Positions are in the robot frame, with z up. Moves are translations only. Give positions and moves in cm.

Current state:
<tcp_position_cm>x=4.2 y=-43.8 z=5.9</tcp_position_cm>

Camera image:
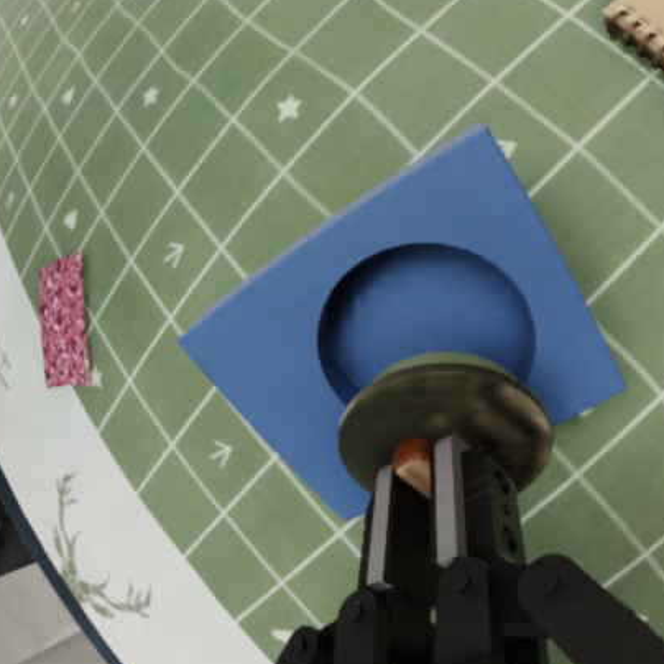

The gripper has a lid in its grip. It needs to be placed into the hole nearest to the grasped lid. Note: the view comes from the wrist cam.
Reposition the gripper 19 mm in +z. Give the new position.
x=4.2 y=-43.8 z=7.8
